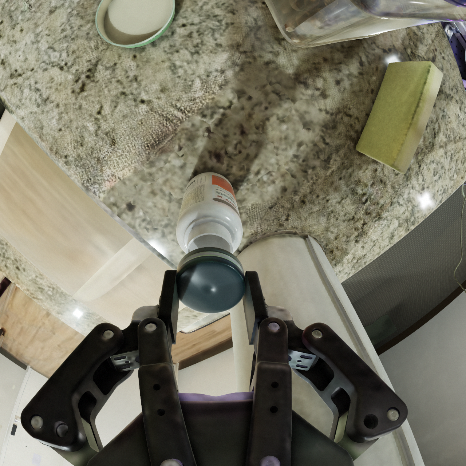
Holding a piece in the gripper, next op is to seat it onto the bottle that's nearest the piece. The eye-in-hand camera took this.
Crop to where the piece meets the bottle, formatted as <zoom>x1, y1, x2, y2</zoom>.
<zoom>150, 200, 280, 330</zoom>
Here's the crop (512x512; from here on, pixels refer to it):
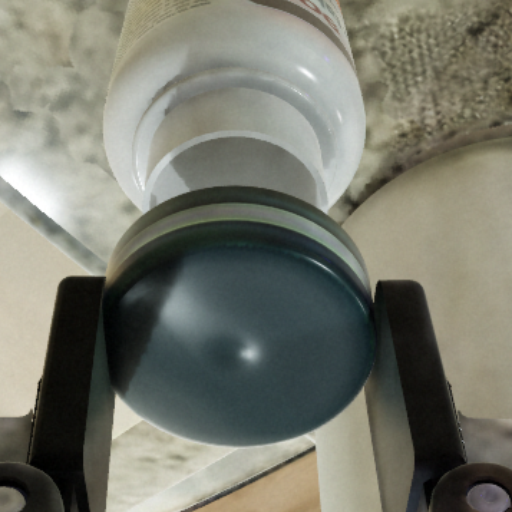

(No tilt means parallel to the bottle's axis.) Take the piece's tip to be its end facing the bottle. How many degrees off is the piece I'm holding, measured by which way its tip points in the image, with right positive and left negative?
2°

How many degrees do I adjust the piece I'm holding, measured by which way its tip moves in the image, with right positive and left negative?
-2°

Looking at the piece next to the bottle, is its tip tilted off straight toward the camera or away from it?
Its tip is tilted off away from the camera.
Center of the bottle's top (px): (235,209)
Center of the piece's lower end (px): (237,297)
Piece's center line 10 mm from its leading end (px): (236,340)
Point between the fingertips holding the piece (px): (236,325)
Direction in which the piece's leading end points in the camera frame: [-0.06, -0.46, 0.88]
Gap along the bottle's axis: 22 mm
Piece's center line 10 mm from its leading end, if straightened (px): (238,343)
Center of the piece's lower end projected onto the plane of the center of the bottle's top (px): (235,210)
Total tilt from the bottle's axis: 4°
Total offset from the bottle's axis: 0 mm
